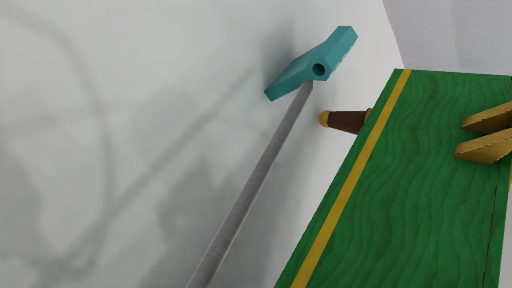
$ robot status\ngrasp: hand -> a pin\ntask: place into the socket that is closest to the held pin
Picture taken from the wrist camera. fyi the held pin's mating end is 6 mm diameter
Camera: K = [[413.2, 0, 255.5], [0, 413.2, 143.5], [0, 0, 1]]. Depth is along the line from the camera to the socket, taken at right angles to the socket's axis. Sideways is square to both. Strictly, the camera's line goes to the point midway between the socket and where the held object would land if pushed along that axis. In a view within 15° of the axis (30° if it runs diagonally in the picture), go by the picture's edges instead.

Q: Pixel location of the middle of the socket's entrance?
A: (318, 69)
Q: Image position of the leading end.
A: (310, 80)
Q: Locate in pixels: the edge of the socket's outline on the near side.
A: (322, 65)
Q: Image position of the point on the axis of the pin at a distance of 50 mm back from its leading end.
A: (275, 144)
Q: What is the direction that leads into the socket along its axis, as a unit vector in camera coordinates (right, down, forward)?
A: [0.48, -0.58, 0.66]
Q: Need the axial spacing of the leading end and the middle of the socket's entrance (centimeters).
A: 0.72 cm
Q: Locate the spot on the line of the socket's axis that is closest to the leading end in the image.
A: (313, 76)
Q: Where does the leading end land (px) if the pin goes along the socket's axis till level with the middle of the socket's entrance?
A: (316, 73)
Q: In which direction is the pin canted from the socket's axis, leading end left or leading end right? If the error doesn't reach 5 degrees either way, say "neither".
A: left
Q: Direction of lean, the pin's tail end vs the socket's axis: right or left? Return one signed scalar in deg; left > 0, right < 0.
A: -6
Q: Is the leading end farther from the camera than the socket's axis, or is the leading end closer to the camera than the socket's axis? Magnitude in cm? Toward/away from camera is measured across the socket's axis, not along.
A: farther, 0.26 cm
